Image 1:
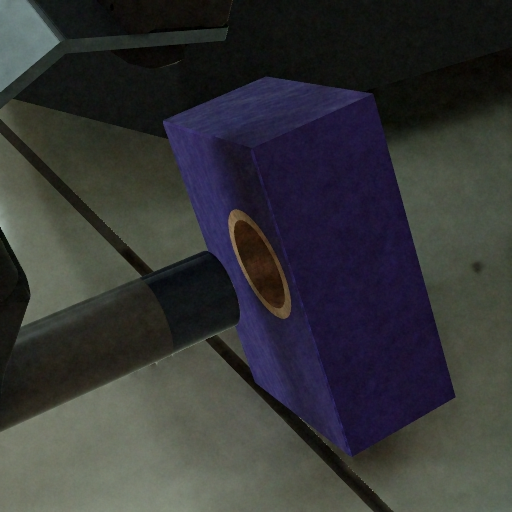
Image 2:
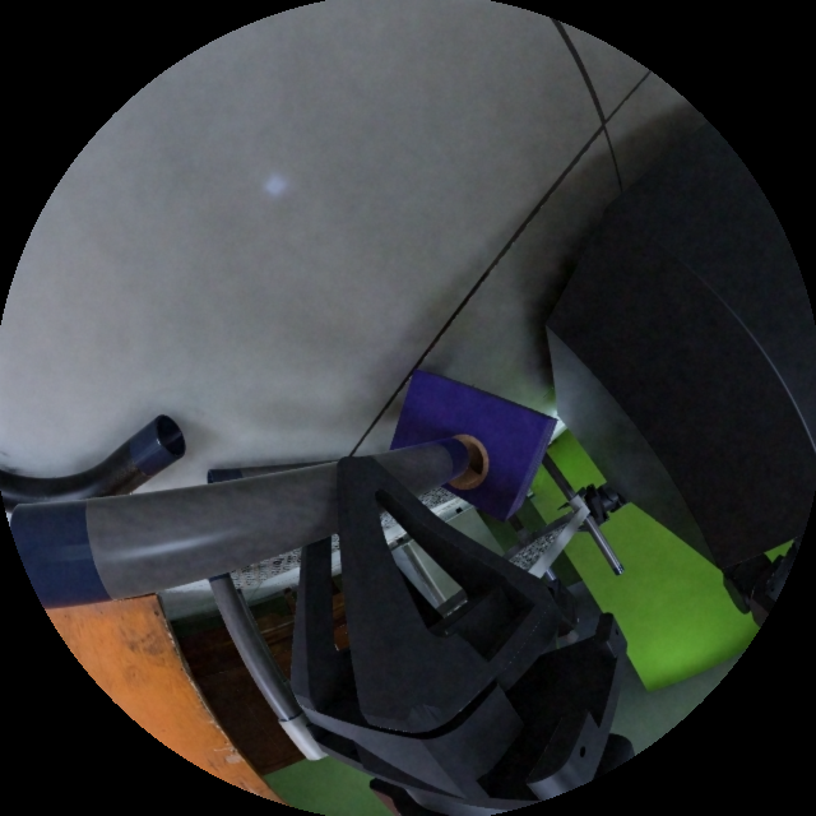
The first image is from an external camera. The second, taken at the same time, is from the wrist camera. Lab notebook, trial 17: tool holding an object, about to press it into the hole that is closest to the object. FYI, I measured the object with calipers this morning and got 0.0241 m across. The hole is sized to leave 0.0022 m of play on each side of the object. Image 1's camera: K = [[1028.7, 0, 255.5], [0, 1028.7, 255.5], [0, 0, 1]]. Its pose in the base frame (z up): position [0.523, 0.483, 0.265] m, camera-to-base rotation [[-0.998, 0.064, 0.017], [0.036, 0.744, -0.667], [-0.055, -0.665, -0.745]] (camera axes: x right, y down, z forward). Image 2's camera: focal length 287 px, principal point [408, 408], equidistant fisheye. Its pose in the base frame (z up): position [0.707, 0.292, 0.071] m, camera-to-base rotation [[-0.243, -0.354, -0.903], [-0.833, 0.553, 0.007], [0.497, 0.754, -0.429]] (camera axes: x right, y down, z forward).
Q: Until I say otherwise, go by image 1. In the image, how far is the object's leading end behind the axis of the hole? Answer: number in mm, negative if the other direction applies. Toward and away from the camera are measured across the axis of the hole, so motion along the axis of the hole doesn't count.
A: 4

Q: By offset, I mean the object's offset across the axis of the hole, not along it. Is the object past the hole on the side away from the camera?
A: Yes
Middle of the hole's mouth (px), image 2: [462, 462]
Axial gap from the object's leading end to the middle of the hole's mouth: 13 mm
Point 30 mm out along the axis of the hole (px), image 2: [437, 468]
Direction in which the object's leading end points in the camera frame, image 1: [0.86, -0.37, 0.37]
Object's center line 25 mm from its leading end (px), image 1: [144, 321]
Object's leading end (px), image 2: [451, 457]

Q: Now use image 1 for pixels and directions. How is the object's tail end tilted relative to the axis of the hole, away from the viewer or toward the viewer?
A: Toward

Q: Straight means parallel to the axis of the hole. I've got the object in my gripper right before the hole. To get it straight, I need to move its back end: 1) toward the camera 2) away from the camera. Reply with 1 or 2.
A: 2
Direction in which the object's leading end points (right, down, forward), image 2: [0.58, -0.02, 0.82]
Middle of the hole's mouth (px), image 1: [258, 264]
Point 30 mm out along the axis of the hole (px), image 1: [169, 308]
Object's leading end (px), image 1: [220, 288]

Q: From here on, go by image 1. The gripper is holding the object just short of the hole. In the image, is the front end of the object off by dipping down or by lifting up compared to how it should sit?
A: down

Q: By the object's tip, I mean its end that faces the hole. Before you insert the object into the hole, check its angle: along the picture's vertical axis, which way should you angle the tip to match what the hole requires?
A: Up

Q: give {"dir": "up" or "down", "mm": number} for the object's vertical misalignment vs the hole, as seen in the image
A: {"dir": "down", "mm": 1}
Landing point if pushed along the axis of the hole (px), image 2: [461, 455]
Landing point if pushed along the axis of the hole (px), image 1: [256, 270]
